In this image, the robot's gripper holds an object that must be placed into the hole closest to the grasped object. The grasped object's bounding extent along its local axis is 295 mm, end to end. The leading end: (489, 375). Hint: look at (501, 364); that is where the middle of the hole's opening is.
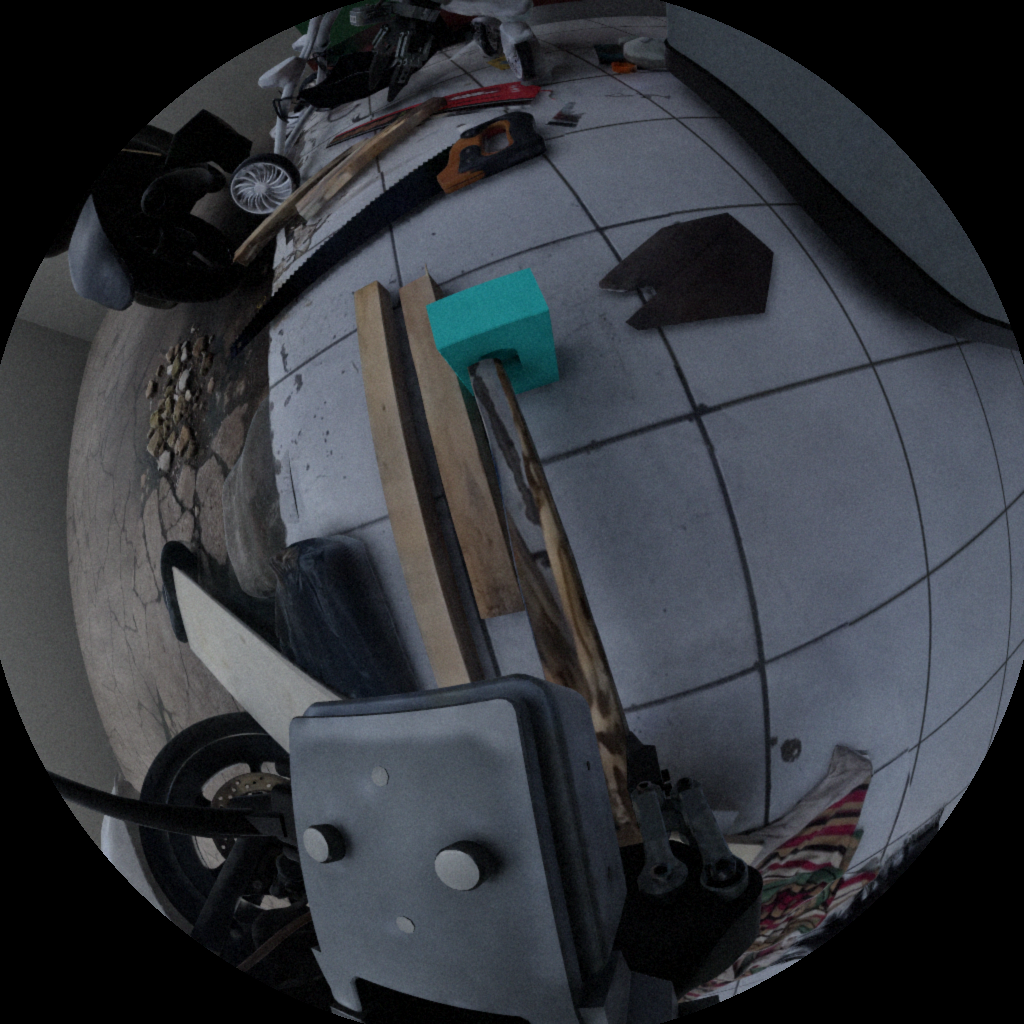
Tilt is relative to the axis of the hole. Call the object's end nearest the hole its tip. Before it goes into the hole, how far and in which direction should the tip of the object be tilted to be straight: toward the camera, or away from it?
11.2° toward the camera

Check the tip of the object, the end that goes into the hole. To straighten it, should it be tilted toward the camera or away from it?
Toward the camera
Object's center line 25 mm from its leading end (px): (499, 405)
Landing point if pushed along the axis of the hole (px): (487, 369)
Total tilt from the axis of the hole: 11.3°
